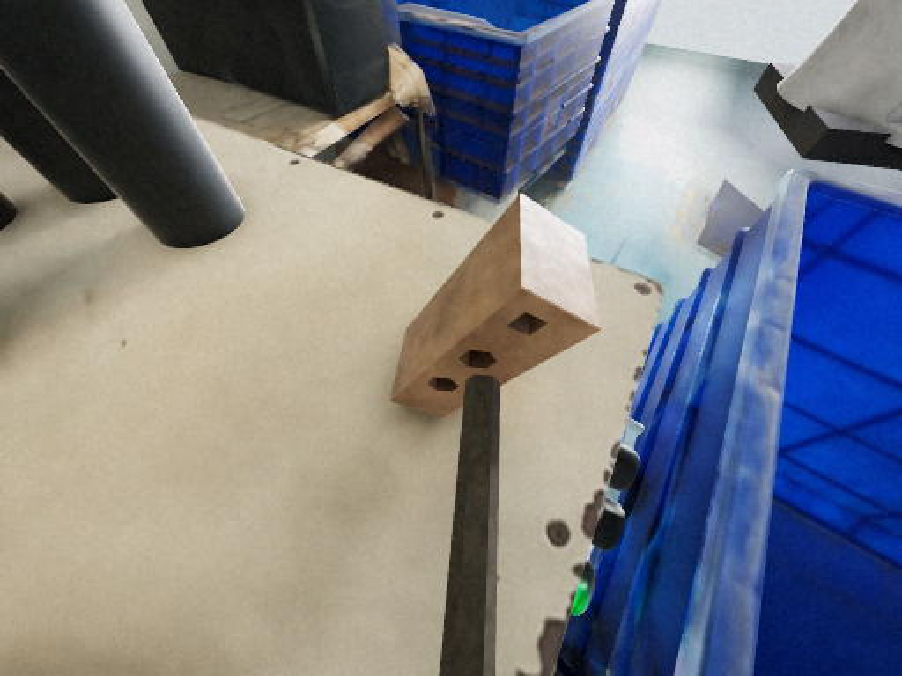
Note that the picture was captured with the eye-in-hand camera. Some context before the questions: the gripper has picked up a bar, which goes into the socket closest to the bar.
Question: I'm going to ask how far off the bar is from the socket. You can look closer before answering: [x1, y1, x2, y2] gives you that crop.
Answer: [350, 260, 630, 540]
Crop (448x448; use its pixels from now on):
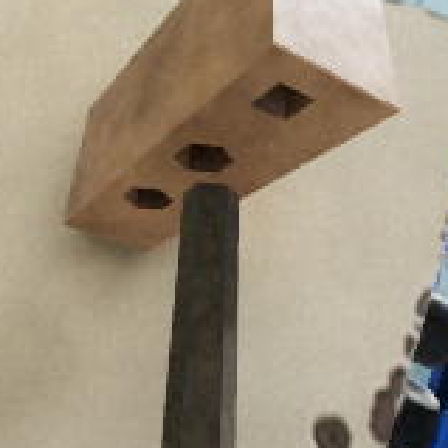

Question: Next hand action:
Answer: Shift the bar 2.0 mm to the left and 8.2 mm further from the camera. Then slide it straight in.

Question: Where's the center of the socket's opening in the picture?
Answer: (203, 158)

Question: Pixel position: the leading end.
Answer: (211, 195)

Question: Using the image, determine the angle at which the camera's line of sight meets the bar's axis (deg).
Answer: 62°

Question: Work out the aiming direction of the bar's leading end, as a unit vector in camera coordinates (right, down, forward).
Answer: [0.10, -0.81, 0.57]

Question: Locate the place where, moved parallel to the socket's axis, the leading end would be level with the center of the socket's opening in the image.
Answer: (215, 137)

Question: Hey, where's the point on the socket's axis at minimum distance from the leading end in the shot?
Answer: (199, 213)

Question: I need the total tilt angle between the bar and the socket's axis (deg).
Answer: 1°
